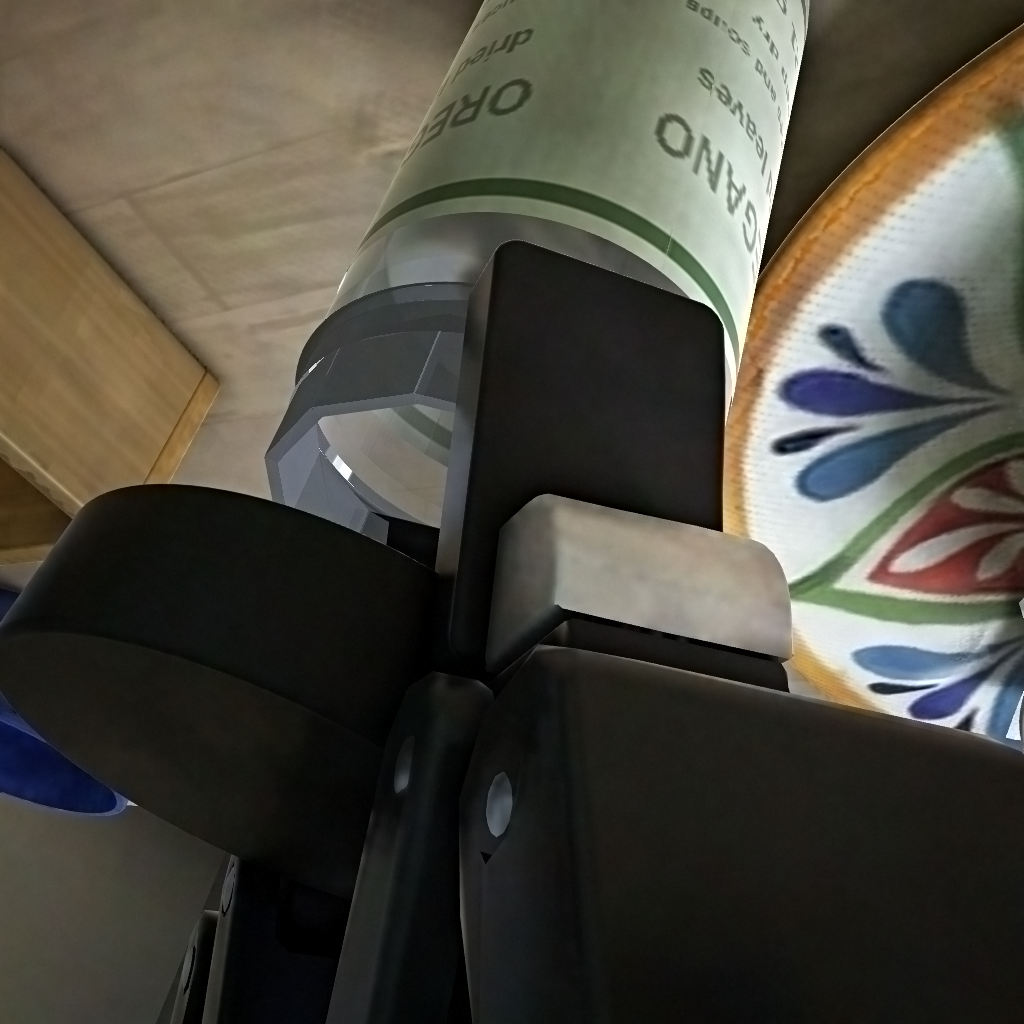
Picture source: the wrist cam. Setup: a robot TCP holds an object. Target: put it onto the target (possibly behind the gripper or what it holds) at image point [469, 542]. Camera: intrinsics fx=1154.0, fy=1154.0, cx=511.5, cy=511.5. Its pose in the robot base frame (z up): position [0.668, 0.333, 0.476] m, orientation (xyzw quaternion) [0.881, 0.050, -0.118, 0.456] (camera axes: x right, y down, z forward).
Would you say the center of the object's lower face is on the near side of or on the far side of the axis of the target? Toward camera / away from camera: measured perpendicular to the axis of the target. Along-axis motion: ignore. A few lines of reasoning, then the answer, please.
Leading end at (326, 659), target at (469, 542)
Gap along the axis ≈ 18.9 mm
Pushed straight on, it lands at (391, 497)
Its miss has a component of 15.6 px to the near side
Scale that way ≈ 5.24 px/mm
Offset = 15.6 / 5.24 = 3.0 mm
=> near side
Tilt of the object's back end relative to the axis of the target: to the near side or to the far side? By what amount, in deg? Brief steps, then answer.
If it were straight, the object would be seen about 66° from end-on
It's seen about 68° from end-on
Its back end leans 68 - 66 = 2° to the far side, so its leading end points to the near side
=> 2 degrees to the far side
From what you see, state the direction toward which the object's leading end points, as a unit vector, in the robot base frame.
[0.09, 0.00, -1.00]
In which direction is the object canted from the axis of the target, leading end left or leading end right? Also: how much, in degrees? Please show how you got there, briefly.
Leading end at (326, 659)
10 mm back along its center line: (277, 757)
If it were straight, that would be at (287, 759)
The difference has a component of 10.1 px left
At about 11.64 px/mm, that's 10.1 / 11.64 = 0.9 mm
Its back end leans asin(0.9 / 10) = 5° that way, so its leading end points right
=> 5 degrees right
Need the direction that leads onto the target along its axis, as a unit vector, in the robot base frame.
[0.00, 0.00, -1.00]
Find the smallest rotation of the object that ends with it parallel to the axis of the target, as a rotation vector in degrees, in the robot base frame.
[0, 5, 0]
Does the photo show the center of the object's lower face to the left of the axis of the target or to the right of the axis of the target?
left
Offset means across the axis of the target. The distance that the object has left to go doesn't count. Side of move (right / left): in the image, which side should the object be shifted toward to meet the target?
Right
